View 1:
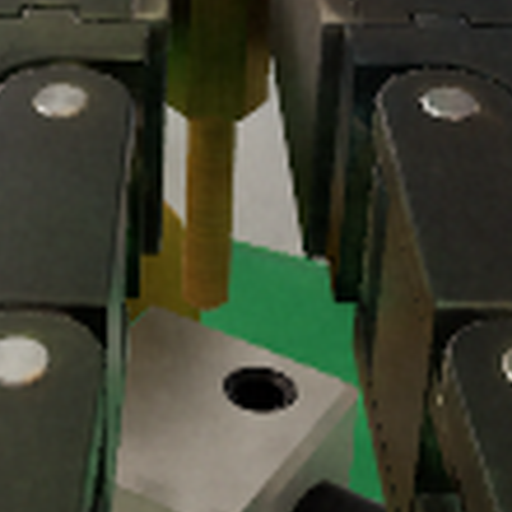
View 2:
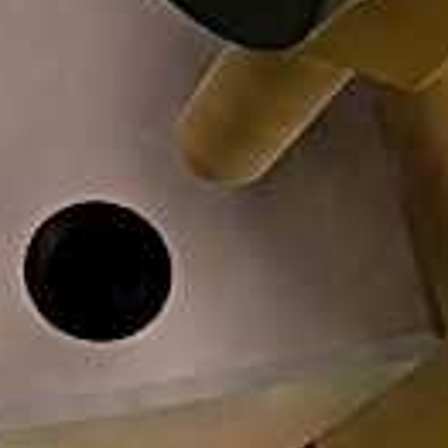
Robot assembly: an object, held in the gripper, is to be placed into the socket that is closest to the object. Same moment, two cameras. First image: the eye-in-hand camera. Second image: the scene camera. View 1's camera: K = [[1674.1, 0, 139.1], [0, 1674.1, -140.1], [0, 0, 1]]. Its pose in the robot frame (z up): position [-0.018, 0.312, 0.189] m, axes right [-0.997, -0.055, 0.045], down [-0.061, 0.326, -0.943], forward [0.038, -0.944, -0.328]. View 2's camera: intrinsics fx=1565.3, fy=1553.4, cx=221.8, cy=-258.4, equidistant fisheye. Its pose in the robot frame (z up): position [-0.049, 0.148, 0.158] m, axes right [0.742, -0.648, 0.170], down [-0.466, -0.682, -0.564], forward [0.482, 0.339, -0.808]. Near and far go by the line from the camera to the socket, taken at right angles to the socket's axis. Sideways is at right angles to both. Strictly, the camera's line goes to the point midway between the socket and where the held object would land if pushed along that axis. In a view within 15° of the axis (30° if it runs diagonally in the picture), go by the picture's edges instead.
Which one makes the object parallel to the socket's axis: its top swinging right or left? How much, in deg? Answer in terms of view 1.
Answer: 1.7° right

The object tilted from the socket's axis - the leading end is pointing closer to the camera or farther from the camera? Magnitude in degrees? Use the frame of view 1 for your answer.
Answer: 3.8° closer

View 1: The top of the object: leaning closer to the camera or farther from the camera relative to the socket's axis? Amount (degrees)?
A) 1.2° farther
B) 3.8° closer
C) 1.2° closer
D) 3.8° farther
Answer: D

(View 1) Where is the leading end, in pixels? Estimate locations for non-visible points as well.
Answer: (205, 302)

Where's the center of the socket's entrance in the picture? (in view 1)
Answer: (259, 389)

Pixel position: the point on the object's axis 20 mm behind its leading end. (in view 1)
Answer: (211, 128)

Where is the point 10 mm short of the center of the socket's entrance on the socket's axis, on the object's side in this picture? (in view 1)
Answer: (266, 309)

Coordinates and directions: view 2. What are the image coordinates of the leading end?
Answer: (223, 142)

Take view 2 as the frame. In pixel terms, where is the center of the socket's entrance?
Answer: (98, 271)

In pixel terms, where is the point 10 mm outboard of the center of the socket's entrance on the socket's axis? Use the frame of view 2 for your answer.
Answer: (119, 217)

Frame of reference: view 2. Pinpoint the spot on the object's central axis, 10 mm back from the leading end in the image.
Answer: (276, 73)

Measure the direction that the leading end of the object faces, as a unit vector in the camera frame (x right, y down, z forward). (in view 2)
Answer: [-0.23, 0.53, 0.82]

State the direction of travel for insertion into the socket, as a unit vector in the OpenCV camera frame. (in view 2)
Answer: [-0.17, 0.56, 0.81]

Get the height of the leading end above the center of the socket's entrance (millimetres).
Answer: 10.3

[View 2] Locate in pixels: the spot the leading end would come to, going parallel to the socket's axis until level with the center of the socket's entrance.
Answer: (191, 204)

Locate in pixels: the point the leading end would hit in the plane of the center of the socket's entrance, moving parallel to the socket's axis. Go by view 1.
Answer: (199, 383)
